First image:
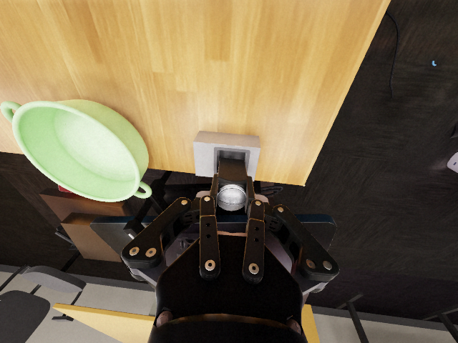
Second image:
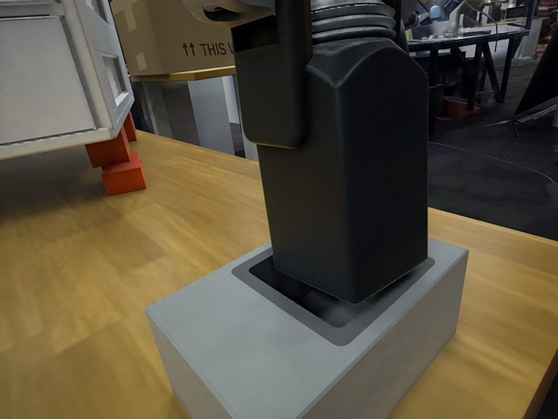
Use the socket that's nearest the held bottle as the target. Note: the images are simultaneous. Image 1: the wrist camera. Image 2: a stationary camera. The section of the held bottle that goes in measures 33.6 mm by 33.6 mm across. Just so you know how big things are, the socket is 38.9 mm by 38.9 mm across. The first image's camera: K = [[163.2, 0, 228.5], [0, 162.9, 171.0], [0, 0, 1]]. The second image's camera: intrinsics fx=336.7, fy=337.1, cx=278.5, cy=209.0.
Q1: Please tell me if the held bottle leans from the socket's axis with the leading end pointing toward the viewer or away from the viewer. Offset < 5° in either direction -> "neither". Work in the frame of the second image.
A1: Toward

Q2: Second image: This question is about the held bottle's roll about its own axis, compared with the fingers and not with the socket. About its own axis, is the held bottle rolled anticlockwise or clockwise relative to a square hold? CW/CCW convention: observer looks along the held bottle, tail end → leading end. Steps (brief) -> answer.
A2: Across its leading end, its midline runs from (311, 250) to (397, 281)
Square in the fingers, that would run from (309, 251) to (398, 280)
So it's rolled about 2° clockwise
Answer: Clockwise

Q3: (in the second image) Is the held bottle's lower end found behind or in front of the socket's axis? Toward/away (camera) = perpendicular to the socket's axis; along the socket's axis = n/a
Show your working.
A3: The second image: leading end at (348, 264), socket at (330, 265)
The first image: leading end at (230, 169), socket at (230, 163)
Let g be the gap along the axis, d the offset away from the second image's camera, and s the offset to the right in the second image
s ≈ 5.7 mm
In the second image it looks 0.4 mm out along the axis: 0.82 g + 0.57 d - 0.02 s = 0.4
In the first image it looks 7.6 mm out along the axis: 0.56 g - 0.57 d + 0.6 s = 7.6
Solving: g = 3.4 mm, d = -4.0 mm
Answer: In front

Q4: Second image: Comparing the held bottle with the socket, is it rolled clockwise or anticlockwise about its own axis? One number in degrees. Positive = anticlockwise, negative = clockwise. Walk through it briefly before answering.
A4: Across its leading end, its midline runs from (311, 250) to (397, 281)
Matched to the socket, that would run from (309, 251) to (399, 279)
So it's rolled about 3° clockwise
Answer: -3

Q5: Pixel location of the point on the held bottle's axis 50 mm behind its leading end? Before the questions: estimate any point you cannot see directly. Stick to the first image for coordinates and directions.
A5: (231, 190)

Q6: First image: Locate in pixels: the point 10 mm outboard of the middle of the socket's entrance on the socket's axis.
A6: (230, 167)

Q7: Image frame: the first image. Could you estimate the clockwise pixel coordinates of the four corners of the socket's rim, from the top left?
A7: (216, 149), (247, 152), (243, 176), (216, 173)

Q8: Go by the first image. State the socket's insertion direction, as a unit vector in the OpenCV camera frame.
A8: [0.09, -0.60, 0.80]

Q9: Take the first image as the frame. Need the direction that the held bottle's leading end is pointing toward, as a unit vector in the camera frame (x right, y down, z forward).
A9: [0.00, -0.49, 0.87]

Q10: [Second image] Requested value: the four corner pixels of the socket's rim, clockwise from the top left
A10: (245, 270), (324, 225), (419, 261), (339, 331)

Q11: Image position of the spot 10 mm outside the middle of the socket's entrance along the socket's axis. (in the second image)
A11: (329, 238)

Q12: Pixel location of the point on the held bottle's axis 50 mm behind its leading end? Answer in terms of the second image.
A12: (334, 88)

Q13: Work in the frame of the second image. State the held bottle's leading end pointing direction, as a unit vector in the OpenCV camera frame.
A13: [0.13, 0.95, 0.27]

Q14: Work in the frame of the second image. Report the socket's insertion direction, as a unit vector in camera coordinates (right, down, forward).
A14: [0.10, 0.90, 0.42]

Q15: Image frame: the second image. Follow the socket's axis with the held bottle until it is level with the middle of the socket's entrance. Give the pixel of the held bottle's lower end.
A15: (348, 273)

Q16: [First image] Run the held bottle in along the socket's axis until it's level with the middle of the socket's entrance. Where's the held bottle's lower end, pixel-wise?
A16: (231, 167)

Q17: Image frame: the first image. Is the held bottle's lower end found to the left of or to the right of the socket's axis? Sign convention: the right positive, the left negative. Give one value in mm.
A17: +0.9

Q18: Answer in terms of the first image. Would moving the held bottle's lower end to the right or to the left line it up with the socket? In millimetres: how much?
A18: Left, 0.9 mm
